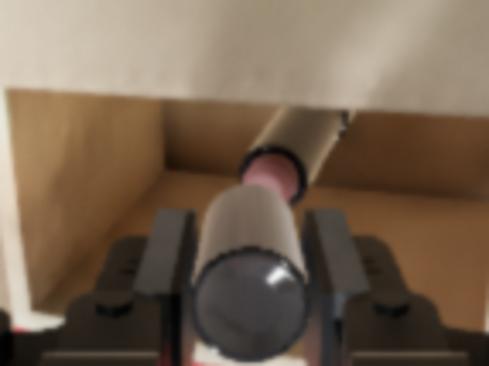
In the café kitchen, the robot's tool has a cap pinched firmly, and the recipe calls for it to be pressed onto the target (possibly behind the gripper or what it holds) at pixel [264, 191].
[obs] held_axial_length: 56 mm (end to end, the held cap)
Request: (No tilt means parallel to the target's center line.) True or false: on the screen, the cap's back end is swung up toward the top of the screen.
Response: True
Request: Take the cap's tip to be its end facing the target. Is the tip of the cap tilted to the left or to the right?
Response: The tip is tilted to the left.
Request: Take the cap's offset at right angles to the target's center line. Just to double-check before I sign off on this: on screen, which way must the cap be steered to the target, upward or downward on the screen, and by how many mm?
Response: Upward, 3 mm
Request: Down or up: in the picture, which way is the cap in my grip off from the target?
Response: down
